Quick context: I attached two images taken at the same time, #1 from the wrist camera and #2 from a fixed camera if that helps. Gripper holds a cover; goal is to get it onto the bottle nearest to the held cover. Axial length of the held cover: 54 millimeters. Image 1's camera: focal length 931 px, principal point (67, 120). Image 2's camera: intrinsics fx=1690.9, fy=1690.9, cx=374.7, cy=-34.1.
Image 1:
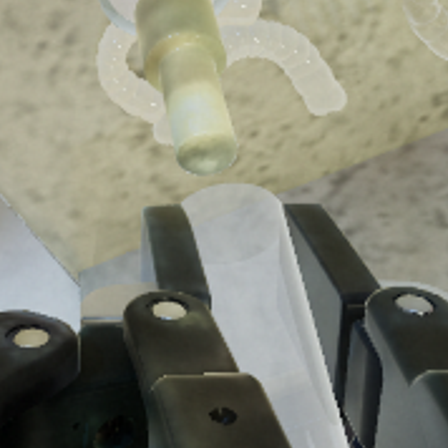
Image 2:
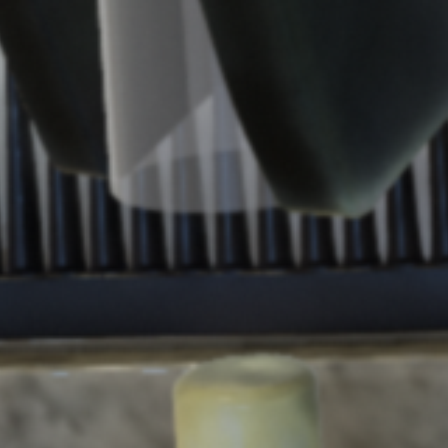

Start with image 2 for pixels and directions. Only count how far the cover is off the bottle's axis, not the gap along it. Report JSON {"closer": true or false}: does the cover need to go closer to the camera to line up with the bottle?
{"closer": true}

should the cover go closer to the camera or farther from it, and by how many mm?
closer to the camera, 2.4 mm

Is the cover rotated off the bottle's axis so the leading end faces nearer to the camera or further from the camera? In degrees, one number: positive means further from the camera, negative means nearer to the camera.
+3

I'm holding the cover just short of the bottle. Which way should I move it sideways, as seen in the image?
Left.
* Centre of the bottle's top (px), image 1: (207, 156)
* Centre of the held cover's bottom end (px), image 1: (226, 225)
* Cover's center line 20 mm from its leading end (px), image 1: (245, 311)
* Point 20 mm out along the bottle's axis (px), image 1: (226, 234)
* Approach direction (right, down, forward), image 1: [-0.05, -0.66, 0.75]
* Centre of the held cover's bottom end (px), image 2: (239, 178)
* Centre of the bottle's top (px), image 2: (244, 372)
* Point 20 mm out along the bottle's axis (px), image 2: (228, 135)
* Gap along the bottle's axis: 15.9 mm
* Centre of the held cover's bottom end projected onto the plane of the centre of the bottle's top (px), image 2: (252, 363)
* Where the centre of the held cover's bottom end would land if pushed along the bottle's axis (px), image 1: (211, 164)

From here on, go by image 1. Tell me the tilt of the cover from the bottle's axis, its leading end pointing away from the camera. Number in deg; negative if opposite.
+3

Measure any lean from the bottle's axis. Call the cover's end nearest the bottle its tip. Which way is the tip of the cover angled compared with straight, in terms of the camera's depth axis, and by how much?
Away from the camera, 3°
